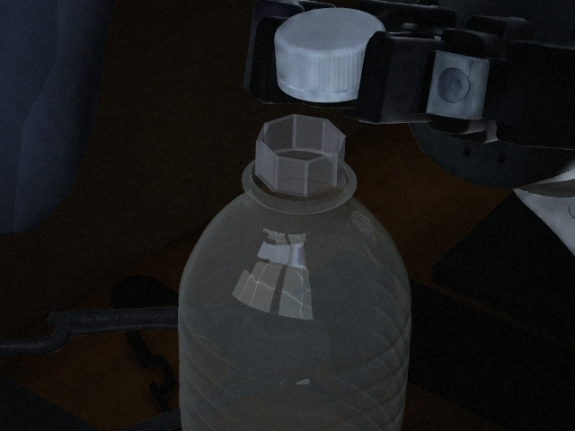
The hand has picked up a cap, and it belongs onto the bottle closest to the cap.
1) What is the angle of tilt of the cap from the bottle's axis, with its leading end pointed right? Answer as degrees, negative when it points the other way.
6
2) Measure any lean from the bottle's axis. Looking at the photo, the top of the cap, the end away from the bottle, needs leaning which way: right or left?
right
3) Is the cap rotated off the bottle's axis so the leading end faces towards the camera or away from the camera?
towards
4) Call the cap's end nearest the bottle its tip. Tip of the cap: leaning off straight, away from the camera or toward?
Toward
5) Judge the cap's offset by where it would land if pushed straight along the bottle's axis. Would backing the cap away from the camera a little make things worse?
Yes
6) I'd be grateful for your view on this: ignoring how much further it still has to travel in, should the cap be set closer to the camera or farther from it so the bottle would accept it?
closer
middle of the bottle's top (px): (300, 138)
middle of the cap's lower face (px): (332, 78)
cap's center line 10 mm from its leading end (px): (330, 42)
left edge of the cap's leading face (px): (277, 80)
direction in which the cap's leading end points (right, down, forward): [0.07, 0.86, 0.50]
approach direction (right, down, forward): [-0.03, 0.81, 0.59]
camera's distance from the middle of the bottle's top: 47.2 cm
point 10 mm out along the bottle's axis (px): (302, 105)
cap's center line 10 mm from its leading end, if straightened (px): (334, 44)
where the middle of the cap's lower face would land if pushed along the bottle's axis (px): (330, 118)
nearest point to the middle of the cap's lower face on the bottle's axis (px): (302, 97)
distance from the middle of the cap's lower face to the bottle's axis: 12.6 mm
